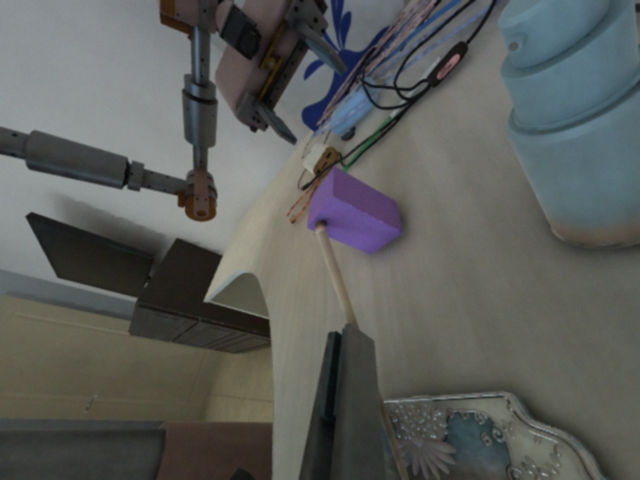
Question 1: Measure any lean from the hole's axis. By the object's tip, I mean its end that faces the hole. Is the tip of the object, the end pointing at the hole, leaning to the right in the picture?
No
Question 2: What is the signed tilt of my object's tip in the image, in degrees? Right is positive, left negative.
-19°
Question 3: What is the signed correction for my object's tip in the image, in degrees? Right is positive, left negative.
19°
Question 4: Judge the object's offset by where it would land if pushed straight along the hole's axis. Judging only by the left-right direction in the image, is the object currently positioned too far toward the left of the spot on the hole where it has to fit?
Yes
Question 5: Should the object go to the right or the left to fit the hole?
It should go to the right.
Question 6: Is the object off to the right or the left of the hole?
It's off to the left.
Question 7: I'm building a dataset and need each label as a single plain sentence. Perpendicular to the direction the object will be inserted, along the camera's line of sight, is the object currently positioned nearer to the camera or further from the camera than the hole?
It is positioned nearer to the camera.
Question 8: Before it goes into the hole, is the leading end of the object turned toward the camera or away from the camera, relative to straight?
toward
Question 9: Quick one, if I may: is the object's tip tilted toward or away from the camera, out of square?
Toward
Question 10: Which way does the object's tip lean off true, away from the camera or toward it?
Toward
